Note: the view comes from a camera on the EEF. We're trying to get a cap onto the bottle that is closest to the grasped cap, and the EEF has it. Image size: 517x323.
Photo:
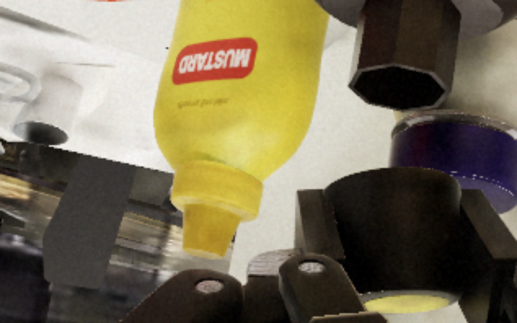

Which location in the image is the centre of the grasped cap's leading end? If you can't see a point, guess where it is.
x=389, y=192
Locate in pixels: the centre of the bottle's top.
x=398, y=89
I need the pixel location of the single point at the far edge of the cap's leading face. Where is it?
x=386, y=214
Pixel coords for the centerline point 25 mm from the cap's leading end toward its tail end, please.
x=396, y=297
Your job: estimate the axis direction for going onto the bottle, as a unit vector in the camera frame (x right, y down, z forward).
[0.18, -0.95, 0.26]
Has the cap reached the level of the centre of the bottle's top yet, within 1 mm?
No
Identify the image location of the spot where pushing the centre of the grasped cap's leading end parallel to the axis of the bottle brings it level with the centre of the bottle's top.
x=406, y=74
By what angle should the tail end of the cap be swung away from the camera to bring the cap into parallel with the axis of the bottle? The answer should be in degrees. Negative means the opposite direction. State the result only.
1
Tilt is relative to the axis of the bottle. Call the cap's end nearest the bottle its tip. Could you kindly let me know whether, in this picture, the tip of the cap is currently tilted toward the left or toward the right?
The tip is tilted toward the left.
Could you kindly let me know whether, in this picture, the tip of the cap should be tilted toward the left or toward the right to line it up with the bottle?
The tip should be tilted toward the right.
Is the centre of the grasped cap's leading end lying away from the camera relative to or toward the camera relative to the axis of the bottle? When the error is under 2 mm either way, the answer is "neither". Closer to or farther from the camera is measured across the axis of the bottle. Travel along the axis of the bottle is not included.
Toward
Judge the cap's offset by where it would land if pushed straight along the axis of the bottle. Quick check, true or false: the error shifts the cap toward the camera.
True
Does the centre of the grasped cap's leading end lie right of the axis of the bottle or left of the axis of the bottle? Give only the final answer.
Right
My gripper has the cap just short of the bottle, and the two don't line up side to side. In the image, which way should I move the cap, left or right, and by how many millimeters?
Left, 1 mm
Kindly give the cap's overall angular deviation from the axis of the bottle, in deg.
11 deg
